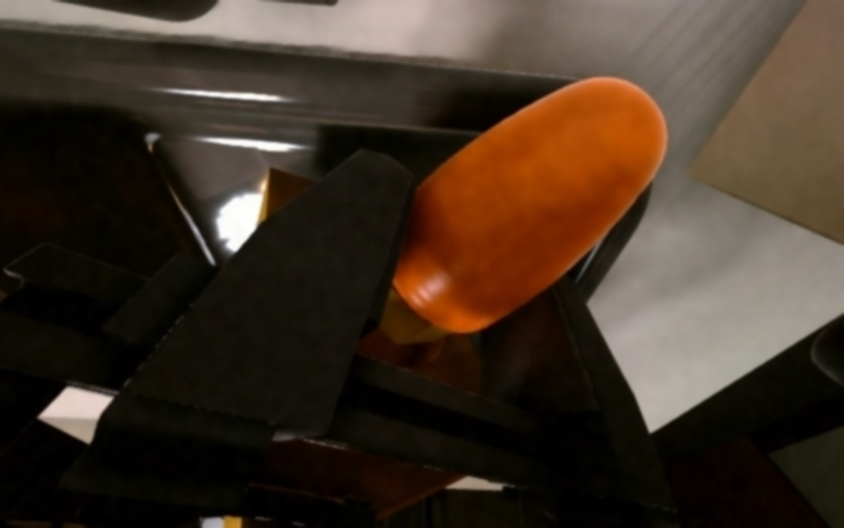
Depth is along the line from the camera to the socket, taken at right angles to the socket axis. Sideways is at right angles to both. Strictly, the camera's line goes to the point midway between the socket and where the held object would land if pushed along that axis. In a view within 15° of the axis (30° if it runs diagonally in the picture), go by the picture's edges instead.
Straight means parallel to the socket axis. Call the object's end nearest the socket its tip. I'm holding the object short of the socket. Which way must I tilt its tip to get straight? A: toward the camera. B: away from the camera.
A
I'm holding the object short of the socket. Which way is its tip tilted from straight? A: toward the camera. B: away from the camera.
B
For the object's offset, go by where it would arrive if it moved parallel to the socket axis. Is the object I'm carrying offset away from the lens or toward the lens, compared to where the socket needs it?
It's offset toward the lens.
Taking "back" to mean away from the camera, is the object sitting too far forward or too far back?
too far forward
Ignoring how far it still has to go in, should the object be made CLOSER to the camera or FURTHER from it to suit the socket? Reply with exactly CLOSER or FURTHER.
FURTHER
